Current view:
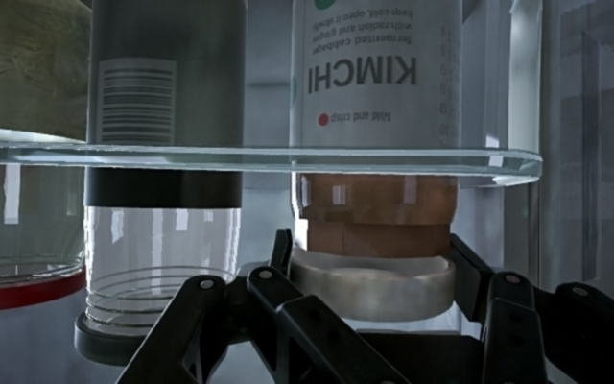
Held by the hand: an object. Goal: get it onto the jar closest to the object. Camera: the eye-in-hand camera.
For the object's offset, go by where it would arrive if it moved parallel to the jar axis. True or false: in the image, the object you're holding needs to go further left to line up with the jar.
False
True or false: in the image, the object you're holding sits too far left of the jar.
True
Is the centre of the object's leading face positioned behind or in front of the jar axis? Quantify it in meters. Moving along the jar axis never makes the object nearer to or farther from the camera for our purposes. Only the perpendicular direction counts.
Can't tell exactly from this view: probably between 0.0050 m in front and 0.0110 m behind. A closer look or another angle would help.
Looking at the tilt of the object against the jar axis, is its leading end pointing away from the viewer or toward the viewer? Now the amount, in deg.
3° toward
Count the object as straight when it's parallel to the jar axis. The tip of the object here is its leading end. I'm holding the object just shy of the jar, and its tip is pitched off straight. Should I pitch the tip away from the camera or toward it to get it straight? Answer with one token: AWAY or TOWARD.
AWAY
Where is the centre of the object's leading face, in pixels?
(366, 255)
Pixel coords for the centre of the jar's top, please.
(369, 246)
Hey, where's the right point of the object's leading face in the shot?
(453, 261)
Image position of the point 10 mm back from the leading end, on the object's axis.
(366, 277)
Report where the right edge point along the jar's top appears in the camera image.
(447, 249)
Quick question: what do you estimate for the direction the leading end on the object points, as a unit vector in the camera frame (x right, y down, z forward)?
[0.03, -1.00, -0.03]
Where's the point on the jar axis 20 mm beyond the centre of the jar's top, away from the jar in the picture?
(368, 290)
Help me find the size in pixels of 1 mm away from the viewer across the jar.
0.3
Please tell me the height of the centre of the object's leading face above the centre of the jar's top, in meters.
0.0042
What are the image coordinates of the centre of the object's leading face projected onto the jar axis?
(368, 255)
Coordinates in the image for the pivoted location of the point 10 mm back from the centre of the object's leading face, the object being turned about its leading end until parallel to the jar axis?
(366, 277)
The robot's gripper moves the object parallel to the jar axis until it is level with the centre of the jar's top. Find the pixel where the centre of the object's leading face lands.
(367, 246)
